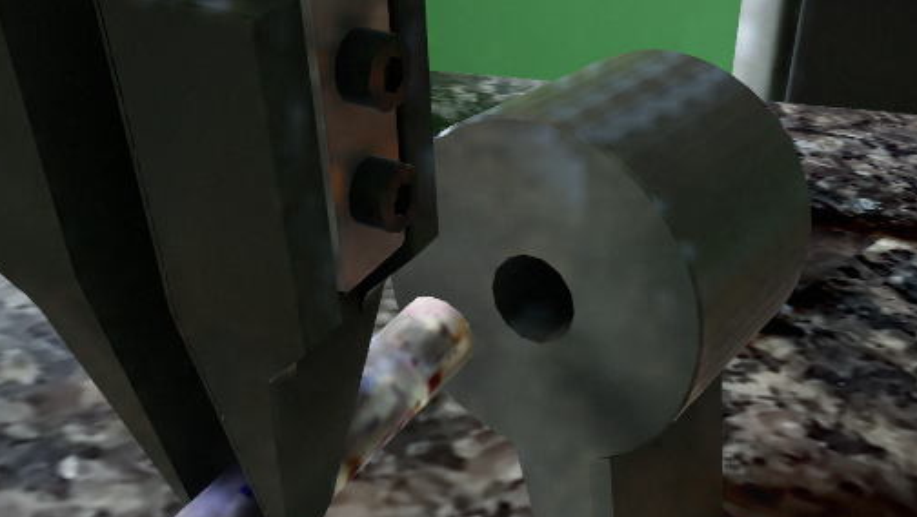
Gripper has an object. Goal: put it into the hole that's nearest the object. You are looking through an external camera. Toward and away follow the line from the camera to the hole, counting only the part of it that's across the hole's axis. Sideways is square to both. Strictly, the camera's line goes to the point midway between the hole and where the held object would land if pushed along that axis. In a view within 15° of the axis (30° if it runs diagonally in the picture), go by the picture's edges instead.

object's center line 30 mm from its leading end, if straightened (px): (271, 443)
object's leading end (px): (444, 327)

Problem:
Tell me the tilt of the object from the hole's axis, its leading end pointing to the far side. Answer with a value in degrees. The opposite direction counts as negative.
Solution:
-8

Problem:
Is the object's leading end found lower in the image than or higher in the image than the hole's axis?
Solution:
higher

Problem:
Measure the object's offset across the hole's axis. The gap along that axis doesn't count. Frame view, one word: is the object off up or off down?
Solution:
up

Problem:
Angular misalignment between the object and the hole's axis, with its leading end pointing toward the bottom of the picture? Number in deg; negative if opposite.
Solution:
-8
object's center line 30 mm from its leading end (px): (279, 485)
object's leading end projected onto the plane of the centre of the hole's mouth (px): (492, 295)

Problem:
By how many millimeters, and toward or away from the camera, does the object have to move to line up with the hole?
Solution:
5.2 mm toward the camera.

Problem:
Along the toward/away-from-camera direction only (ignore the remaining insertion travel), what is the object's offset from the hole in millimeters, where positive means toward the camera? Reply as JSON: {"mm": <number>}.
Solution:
{"mm": -5.2}
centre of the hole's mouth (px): (532, 299)
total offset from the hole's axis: 6.2 mm
